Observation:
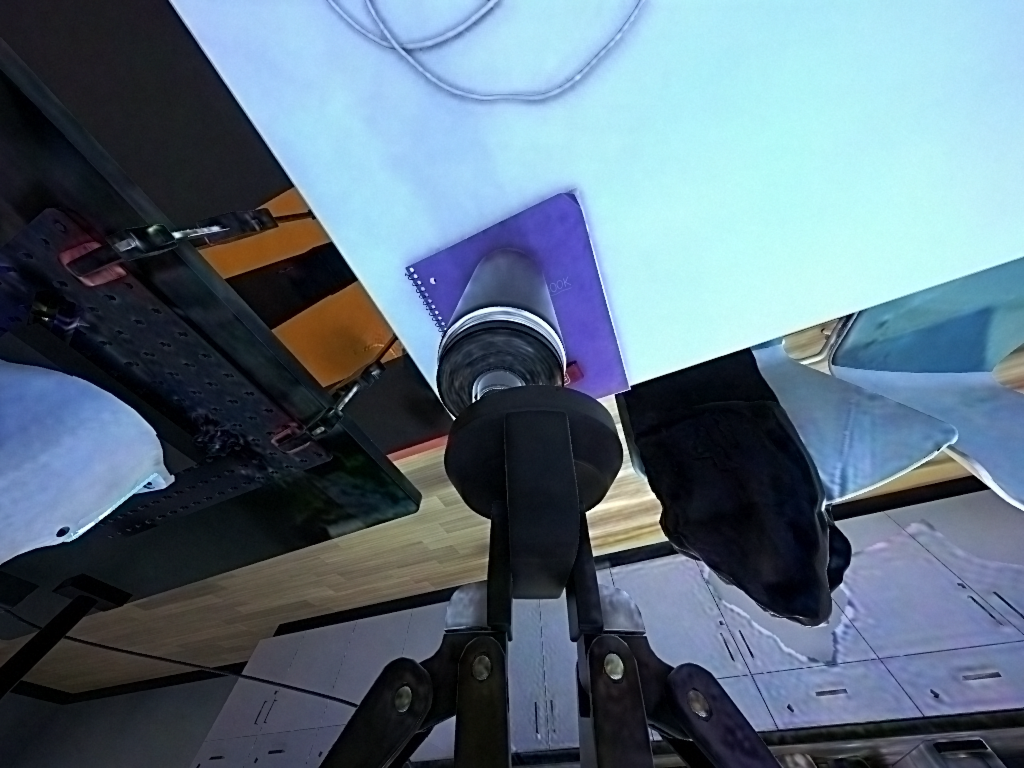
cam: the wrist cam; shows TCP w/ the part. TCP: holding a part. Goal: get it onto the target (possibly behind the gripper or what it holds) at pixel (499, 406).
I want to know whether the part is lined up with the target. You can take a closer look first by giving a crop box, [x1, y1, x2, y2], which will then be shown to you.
[340, 300, 650, 610]
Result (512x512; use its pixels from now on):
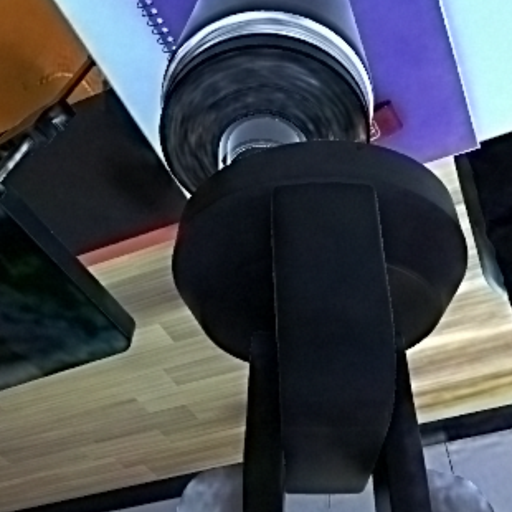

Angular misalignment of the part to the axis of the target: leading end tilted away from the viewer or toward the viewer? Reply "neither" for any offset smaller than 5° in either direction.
Toward

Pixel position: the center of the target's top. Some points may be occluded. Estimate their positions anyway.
[262, 176]

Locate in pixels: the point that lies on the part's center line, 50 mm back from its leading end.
[329, 435]

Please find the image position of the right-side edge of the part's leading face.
[453, 238]

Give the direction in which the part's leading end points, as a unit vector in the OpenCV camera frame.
[-0.01, -0.67, 0.74]

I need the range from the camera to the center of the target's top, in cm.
16.7 cm

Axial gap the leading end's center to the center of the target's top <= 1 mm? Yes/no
No

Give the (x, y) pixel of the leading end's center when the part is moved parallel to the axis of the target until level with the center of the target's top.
[312, 179]
